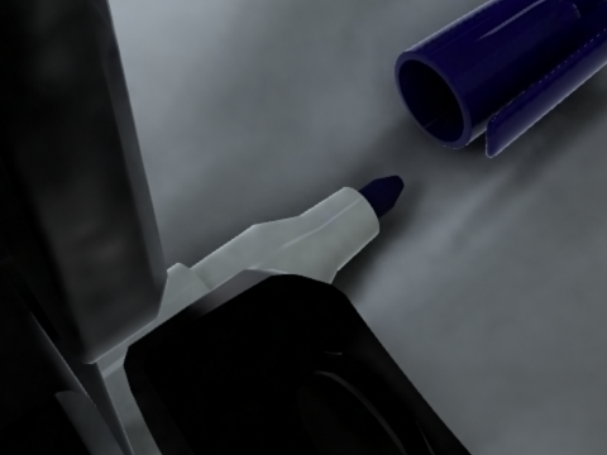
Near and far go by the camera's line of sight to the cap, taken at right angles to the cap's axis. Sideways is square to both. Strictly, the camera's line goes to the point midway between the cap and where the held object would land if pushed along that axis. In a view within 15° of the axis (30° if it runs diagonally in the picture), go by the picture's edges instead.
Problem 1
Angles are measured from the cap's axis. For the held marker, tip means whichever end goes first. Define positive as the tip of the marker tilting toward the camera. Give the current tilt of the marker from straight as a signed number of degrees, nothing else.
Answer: -6
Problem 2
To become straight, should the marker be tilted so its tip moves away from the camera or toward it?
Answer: It should be tilted so its tip moves toward the camera.
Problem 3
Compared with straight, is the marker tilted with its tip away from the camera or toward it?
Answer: It's tilted with its tip away from the camera.
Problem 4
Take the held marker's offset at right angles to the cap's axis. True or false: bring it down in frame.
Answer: False
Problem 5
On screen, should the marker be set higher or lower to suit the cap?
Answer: higher
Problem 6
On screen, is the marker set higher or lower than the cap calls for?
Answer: lower
